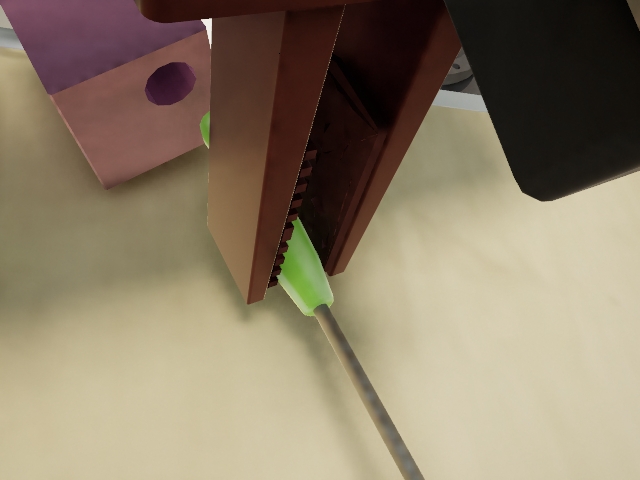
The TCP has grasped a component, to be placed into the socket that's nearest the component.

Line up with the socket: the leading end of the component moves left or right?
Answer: Left
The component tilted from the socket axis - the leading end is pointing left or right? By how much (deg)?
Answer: 4° right
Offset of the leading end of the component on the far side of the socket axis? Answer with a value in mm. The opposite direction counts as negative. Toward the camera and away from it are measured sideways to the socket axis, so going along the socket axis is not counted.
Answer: 11
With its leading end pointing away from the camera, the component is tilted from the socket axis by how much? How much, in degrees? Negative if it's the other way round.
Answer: 4
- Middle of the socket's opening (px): (171, 84)
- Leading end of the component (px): (216, 120)
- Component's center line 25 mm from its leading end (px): (257, 195)
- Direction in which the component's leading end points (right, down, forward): [-0.45, -0.77, 0.45]
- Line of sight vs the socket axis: 47°
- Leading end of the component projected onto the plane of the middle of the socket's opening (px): (202, 100)
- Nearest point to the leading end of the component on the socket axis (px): (184, 105)
